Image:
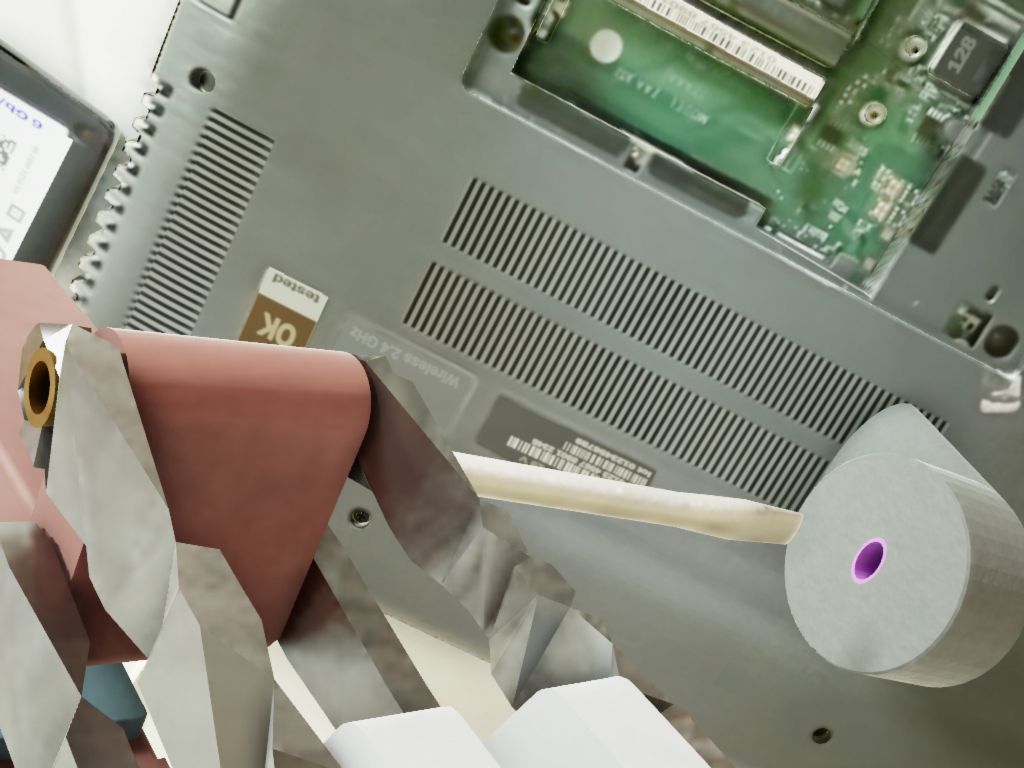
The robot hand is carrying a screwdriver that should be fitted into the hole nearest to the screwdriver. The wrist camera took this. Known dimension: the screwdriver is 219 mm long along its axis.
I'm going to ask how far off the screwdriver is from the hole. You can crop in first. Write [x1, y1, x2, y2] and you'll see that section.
[670, 430, 960, 720]
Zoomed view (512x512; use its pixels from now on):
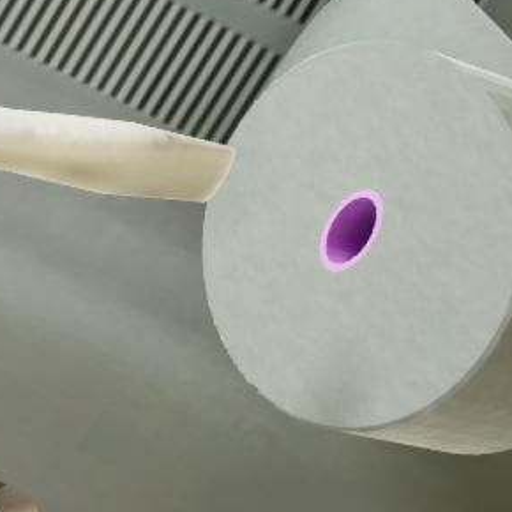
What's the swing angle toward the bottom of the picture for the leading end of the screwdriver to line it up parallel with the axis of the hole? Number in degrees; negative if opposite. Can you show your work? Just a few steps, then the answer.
Leading end at x=219, y=174
20 mm back along its center line: x=94, y=155
If it were straight, that would be at x=96, y=140
The difference has a component of 15.9 px toward the bottom of the picture
At about 9.13 px/mm, that's 15.9 / 9.13 = 1.7 mm
Its tail end leans asin(1.7 / 20) = 5° that way, so its leading end points toward the top of the picture
Final answer: 5
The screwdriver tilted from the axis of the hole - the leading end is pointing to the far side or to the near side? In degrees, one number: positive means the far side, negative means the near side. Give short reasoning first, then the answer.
Leading end at x=219, y=174
20 mm back along its center line: x=94, y=155
If it were straight, that would be at x=96, y=140
The difference has a component of 1.3 px to the near side
At about 6.47 px/mm, that's 1.3 / 6.47 = 0.2 mm
Its tail end leans asin(0.2 / 20) = 1° that way, so its leading end points to the far side
Final answer: 1
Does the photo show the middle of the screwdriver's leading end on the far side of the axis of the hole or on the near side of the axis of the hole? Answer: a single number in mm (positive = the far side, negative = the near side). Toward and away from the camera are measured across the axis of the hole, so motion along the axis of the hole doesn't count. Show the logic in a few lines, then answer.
Leading end at x=219, y=174, hole at x=350, y=230
Gap along the axis ≈ 27.7 mm
Pushed straight in, it lands at x=372, y=218
Its miss has a component of 17.5 px to the near side
Scale that way ≈ 6.73 px/mm
Offset = 17.5 / 6.73 = 2.6 mm
Final answer: -2.6
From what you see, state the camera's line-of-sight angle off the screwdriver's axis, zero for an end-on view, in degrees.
42 deg
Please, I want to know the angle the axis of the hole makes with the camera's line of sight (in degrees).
39 deg
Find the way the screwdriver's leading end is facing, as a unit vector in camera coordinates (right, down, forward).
[0.82, 0.17, 0.54]
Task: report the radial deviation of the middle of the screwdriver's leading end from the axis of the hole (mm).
3.4 mm
